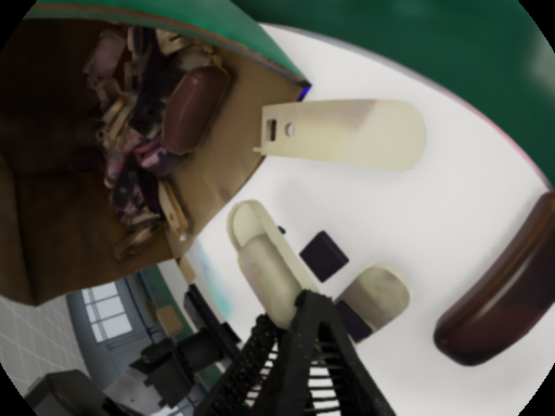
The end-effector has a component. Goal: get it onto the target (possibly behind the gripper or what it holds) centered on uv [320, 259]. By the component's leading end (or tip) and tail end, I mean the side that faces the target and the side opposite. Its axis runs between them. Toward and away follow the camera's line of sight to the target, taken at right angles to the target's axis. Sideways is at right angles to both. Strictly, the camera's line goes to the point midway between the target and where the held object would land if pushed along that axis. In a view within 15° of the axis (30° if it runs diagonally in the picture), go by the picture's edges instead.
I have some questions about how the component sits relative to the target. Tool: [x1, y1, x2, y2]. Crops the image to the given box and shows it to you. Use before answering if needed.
[230, 160, 460, 390]
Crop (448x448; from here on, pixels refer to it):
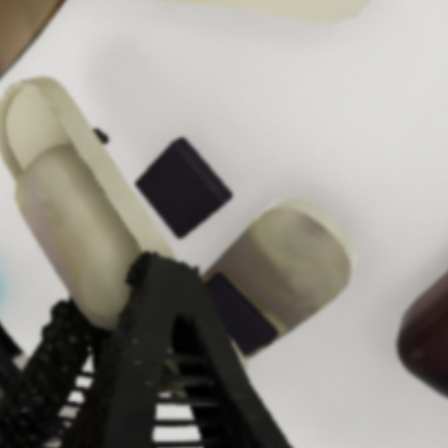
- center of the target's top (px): (175, 193)
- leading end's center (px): (119, 247)
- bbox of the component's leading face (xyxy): [12, 78, 241, 397]
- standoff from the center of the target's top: 33.3 mm
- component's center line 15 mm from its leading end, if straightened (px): (80, 272)
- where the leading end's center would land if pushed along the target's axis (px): (183, 203)
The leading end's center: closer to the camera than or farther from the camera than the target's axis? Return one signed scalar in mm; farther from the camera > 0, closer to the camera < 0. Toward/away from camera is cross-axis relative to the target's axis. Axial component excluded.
-0.3
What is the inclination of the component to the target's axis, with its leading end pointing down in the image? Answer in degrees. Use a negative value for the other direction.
0
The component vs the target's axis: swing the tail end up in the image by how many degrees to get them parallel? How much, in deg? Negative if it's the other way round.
0
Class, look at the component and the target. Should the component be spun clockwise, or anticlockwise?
anticlockwise
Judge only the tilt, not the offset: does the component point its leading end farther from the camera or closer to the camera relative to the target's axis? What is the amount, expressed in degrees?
0 deg
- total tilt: 1 deg
